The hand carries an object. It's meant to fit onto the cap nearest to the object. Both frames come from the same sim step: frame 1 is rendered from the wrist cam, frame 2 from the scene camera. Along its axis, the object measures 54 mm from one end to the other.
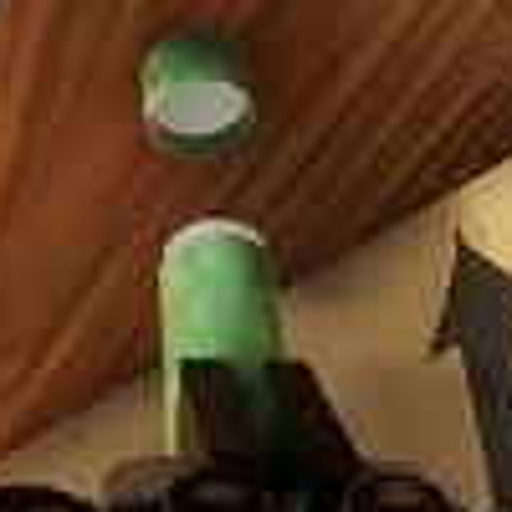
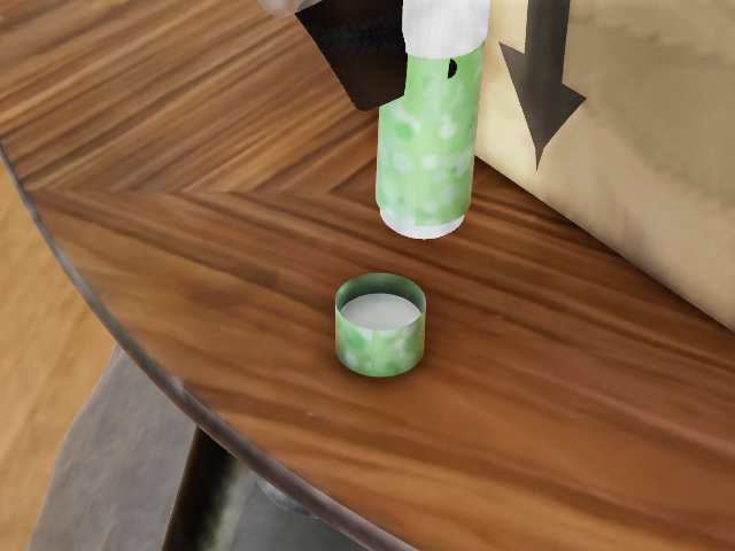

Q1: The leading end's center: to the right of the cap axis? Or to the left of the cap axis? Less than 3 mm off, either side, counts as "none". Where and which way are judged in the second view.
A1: right

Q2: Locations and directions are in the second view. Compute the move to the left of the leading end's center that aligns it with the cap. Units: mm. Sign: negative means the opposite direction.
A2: 8

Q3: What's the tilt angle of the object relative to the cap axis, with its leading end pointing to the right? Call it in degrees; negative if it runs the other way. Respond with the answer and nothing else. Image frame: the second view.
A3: -1

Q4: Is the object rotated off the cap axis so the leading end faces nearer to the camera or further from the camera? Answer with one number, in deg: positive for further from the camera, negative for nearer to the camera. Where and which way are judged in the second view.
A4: 1
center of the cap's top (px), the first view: (198, 101)
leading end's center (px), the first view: (214, 248)
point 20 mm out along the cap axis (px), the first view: (209, 187)
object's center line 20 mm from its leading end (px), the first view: (224, 351)
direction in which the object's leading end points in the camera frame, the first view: [0.00, -0.85, 0.53]
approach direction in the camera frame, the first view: [-0.01, -0.84, 0.54]
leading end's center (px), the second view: (421, 216)
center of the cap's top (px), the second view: (380, 318)
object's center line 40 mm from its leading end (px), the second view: (431, 41)
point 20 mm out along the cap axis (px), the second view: (382, 242)
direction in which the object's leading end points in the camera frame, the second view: [-0.02, 0.76, 0.65]
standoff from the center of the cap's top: 27 mm
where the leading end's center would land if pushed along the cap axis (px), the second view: (417, 319)
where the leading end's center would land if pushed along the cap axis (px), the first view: (200, 132)
